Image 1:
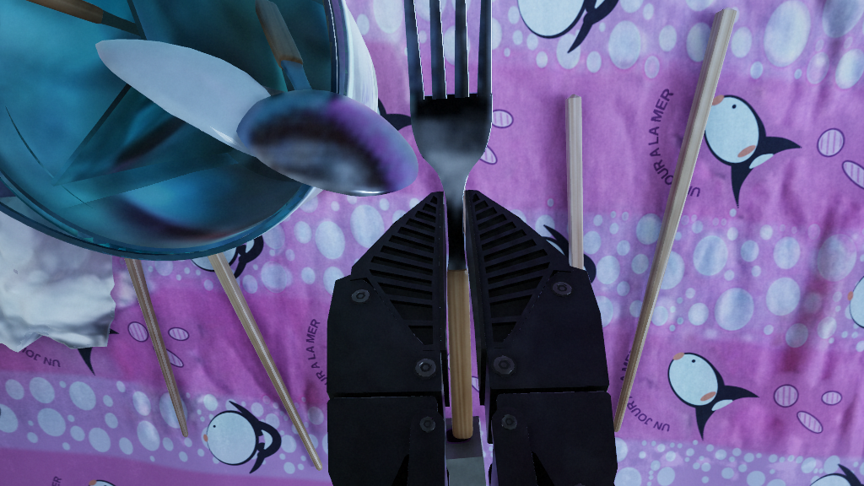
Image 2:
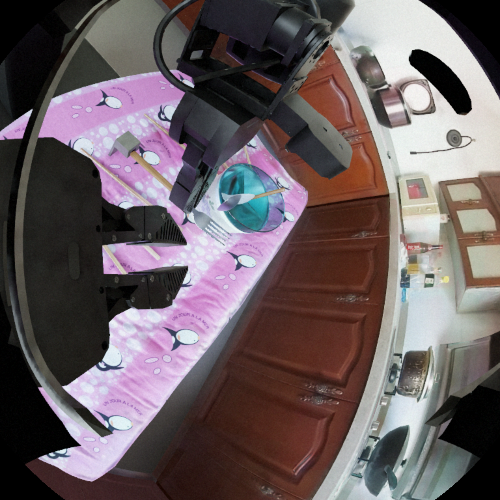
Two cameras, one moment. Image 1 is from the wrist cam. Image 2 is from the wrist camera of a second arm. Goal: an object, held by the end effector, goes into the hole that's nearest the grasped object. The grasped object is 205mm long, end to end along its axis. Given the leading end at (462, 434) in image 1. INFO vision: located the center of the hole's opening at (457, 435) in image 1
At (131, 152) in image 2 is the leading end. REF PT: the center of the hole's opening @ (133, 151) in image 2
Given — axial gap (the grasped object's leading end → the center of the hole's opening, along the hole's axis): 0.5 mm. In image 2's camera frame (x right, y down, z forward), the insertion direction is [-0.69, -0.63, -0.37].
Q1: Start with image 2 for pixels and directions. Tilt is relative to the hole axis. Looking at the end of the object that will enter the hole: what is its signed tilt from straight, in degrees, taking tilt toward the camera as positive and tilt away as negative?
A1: -7°
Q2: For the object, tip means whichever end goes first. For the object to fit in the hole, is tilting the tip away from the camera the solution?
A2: No
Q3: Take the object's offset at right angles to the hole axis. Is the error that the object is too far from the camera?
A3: No
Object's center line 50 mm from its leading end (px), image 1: (460, 368)
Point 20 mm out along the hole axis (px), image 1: (453, 407)
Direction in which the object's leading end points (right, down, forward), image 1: [0.06, 0.84, 0.54]
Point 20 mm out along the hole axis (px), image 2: (141, 159)
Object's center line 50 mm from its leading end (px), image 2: (153, 172)
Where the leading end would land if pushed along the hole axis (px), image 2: (131, 152)
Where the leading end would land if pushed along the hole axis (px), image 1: (462, 435)
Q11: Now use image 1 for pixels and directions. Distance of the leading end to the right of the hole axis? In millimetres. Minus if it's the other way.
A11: 2.9
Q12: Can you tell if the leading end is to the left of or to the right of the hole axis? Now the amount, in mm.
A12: Right, 2.9 mm
